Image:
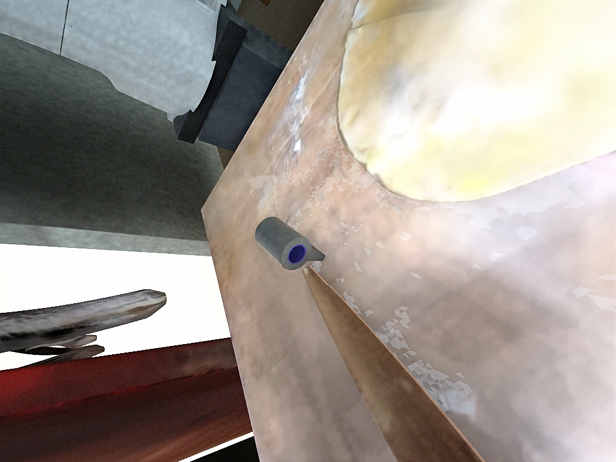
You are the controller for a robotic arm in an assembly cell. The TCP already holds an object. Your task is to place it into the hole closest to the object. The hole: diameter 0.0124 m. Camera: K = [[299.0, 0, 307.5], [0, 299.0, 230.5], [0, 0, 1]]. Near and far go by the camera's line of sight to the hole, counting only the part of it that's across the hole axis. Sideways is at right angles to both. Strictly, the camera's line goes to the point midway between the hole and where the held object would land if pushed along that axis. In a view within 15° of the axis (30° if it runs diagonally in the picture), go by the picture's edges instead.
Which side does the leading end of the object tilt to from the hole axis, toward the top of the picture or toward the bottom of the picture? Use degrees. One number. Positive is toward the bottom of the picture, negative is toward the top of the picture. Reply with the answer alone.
-11.7
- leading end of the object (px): (305, 268)
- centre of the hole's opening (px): (297, 254)
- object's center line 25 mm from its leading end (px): (325, 297)
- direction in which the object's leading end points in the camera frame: [-0.45, -0.55, 0.70]
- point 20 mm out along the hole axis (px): (315, 269)
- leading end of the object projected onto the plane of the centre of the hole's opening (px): (295, 259)
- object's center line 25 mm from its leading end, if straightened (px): (331, 290)
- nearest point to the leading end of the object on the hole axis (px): (307, 263)
